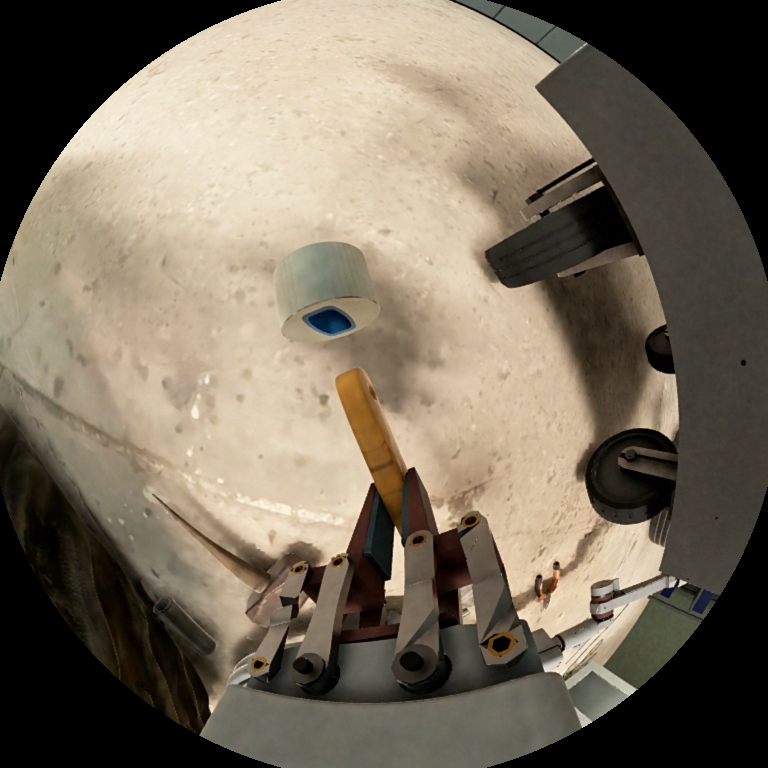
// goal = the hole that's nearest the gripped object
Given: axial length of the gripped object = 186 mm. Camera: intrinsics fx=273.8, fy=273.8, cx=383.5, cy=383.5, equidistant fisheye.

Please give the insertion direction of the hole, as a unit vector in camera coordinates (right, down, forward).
[-0.27, -0.96, 0.13]
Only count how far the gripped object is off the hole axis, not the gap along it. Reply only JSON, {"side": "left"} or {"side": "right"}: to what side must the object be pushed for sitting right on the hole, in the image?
{"side": "left"}
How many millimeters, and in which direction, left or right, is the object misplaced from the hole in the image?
3.6 mm, right
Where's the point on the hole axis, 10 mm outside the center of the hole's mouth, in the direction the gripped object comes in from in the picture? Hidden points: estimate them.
(334, 337)
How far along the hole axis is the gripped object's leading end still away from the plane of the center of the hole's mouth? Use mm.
33.7 mm
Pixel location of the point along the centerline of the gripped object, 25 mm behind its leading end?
(365, 410)
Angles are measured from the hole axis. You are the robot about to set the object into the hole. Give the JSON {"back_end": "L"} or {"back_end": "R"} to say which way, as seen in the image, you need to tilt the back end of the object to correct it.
{"back_end": "L"}
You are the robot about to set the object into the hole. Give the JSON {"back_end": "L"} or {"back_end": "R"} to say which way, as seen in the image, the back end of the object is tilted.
{"back_end": "R"}
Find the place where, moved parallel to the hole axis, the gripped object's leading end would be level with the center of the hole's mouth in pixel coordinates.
(337, 322)
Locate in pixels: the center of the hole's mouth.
(331, 322)
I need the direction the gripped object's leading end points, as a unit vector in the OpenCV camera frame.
[-0.38, -0.89, 0.25]
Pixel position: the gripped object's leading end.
(349, 372)
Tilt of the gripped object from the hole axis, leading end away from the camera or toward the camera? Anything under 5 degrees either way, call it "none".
away
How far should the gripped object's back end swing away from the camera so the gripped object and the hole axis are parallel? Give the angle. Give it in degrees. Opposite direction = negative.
+8
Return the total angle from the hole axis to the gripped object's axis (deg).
10
